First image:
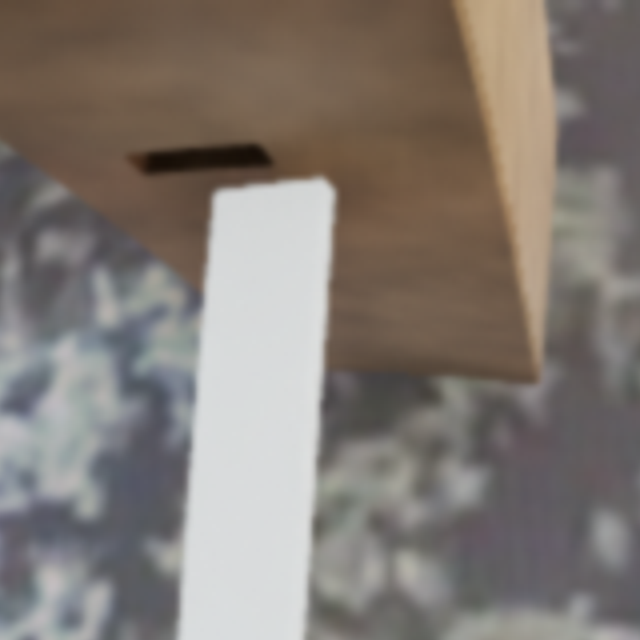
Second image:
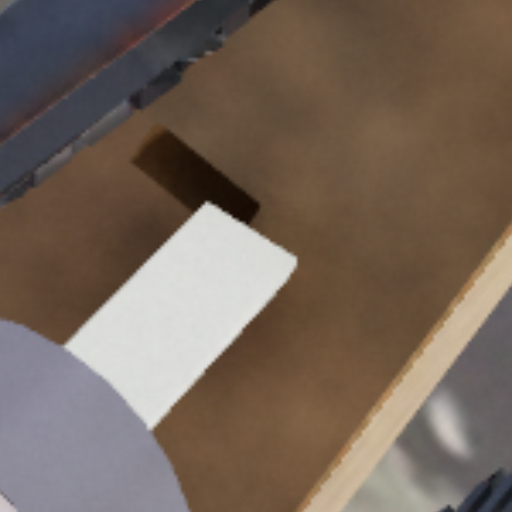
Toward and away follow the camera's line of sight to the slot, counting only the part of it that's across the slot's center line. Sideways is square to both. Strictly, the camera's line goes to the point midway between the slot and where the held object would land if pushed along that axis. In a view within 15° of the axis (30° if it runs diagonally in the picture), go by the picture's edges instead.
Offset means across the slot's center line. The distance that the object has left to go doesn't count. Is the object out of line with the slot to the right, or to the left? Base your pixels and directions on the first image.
right
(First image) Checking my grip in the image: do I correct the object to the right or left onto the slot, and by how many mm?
Left, 5 mm
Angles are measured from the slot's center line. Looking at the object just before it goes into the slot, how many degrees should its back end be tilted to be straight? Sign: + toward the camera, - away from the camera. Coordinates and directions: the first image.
-8°
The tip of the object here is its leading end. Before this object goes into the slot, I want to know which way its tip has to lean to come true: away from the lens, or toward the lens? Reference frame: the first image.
Toward the lens
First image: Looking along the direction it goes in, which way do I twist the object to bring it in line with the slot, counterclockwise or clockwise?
Twist it 6° clockwise.
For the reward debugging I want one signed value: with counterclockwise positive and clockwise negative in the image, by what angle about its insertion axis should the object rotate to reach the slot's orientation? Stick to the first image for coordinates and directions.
-6°
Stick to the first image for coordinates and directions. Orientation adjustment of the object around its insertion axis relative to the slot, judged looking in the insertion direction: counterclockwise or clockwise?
clockwise
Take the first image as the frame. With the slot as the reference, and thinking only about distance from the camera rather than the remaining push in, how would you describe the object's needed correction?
Further from the camera
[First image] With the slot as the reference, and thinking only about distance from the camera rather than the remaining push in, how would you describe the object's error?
Closer to the camera than the target
